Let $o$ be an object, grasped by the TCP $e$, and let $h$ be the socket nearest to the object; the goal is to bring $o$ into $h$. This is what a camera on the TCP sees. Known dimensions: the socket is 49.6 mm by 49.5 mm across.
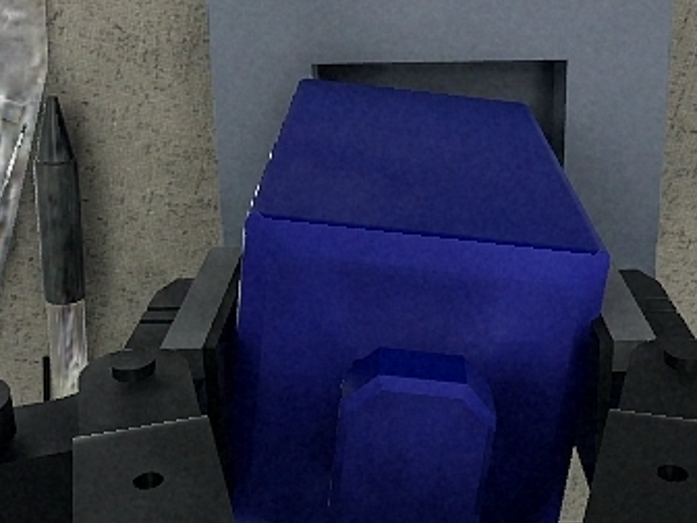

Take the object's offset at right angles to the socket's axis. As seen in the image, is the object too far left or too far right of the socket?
Too far left
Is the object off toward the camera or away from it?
away
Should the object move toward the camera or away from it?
toward
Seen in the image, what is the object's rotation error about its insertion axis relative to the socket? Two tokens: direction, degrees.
clockwise 7.7
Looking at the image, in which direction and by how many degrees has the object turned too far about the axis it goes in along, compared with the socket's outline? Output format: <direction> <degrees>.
clockwise 7.7
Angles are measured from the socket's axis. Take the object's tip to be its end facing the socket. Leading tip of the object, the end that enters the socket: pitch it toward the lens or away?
Away
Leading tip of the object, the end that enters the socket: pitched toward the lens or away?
Toward the lens
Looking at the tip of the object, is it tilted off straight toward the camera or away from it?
Toward
